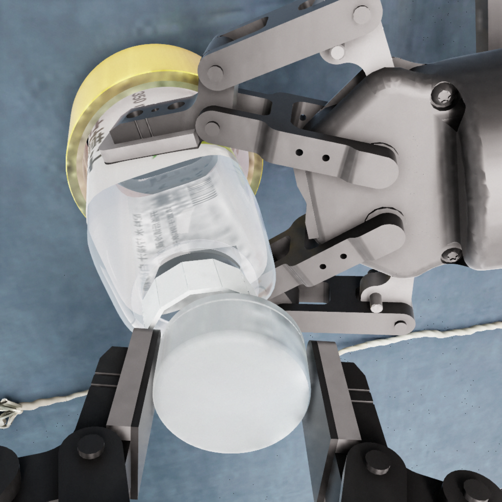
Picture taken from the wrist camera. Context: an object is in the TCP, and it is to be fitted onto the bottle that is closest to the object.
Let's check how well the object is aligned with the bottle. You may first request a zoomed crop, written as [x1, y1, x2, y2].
[100, 170, 410, 480]
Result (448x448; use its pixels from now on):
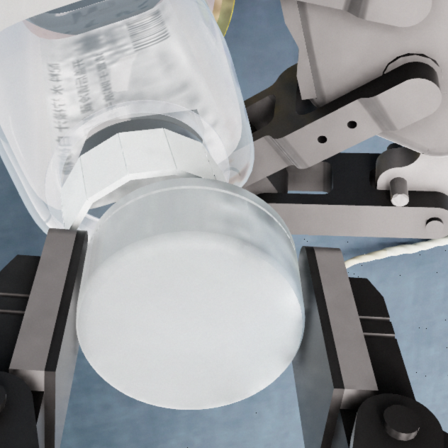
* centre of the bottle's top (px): (155, 242)
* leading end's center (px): (191, 265)
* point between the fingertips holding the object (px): (190, 295)
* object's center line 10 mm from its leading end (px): (191, 300)
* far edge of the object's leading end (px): (209, 343)
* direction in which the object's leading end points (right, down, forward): [-0.03, -0.48, 0.88]
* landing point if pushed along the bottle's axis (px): (185, 246)

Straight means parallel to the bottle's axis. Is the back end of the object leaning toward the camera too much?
Yes

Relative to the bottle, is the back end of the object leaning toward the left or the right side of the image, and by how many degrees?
Toward the left side, 11 degrees

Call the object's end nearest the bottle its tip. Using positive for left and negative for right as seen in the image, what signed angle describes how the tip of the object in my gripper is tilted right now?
-11°

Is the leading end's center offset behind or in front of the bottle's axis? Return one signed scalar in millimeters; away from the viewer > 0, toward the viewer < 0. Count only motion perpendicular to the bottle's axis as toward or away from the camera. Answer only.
3.0
